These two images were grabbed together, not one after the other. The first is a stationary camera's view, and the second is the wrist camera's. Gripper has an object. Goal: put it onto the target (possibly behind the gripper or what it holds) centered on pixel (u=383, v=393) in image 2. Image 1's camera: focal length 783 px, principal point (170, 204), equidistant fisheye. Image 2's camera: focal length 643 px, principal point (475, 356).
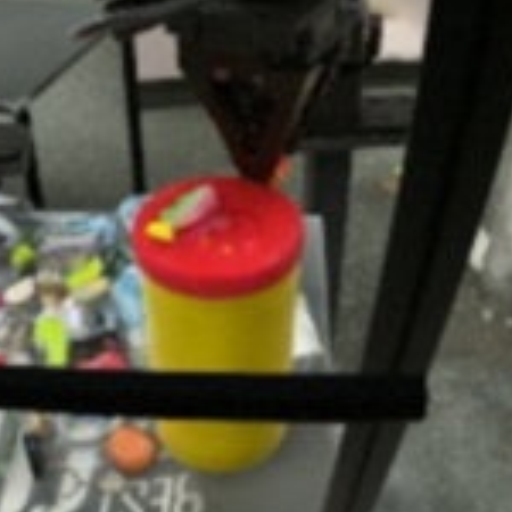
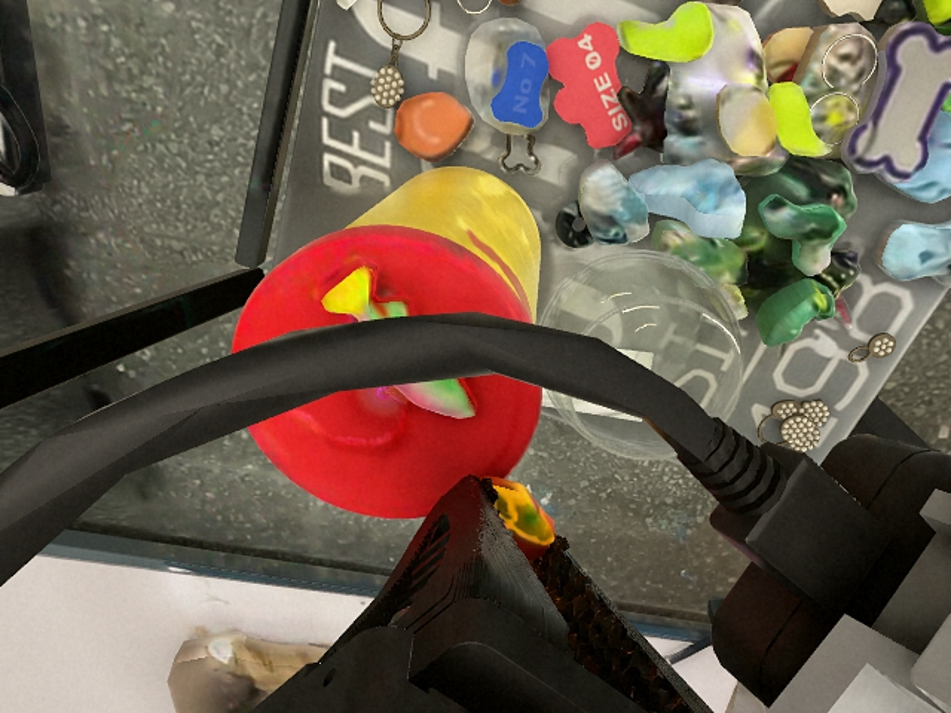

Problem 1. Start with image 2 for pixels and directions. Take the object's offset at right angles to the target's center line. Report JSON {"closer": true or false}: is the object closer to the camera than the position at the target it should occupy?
{"closer": false}
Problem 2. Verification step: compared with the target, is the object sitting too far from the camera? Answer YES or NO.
YES
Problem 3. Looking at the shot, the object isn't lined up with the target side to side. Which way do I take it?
Left
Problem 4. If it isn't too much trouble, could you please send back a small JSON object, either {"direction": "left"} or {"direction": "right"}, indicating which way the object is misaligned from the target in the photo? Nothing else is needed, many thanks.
{"direction": "right"}
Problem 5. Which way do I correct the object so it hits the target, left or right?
left
